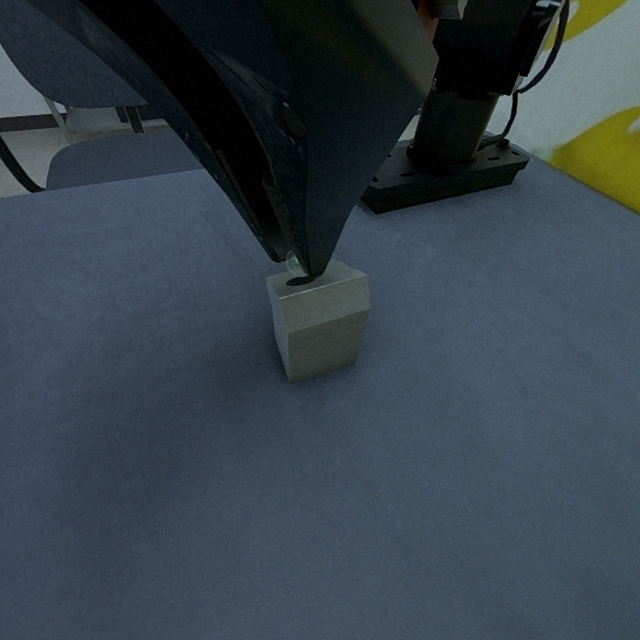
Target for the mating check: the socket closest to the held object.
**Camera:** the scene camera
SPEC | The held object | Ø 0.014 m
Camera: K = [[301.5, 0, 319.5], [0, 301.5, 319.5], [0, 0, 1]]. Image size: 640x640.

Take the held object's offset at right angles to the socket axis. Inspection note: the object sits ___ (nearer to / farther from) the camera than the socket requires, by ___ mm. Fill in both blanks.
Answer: Nearer to, 2.6 mm

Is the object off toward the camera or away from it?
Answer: toward

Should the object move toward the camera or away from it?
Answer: away

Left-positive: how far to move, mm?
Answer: 2.0 mm

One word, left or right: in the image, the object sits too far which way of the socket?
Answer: right
